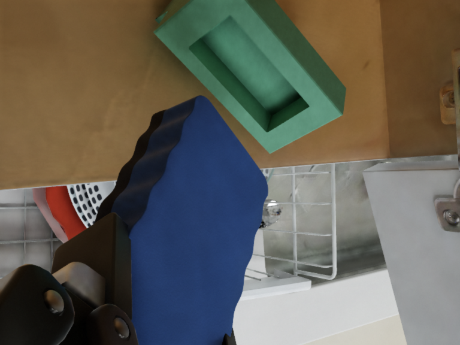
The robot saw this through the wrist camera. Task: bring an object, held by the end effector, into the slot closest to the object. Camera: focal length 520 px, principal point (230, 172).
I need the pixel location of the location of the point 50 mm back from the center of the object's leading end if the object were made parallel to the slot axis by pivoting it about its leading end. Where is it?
(179, 241)
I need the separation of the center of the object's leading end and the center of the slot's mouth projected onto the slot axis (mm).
50.2 mm
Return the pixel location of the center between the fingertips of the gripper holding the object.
(150, 284)
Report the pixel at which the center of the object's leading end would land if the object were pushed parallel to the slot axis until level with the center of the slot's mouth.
(242, 79)
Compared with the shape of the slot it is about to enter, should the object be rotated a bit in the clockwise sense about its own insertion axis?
No
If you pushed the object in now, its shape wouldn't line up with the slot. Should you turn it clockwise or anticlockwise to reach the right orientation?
Turn it anticlockwise.
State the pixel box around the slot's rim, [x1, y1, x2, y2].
[187, 14, 311, 132]
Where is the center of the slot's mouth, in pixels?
(249, 78)
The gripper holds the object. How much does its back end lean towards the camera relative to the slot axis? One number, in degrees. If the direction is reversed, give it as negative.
-1
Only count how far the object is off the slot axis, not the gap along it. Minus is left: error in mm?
-2.9 mm
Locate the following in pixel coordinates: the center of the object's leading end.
(216, 146)
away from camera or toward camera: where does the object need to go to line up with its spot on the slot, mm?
toward camera, 2.2 mm
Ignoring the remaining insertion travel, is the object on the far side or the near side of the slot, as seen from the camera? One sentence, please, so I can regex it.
It is on the far side.
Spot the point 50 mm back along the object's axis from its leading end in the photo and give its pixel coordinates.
(177, 243)
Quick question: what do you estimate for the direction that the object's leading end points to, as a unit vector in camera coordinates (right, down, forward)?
[0.24, -0.67, 0.70]
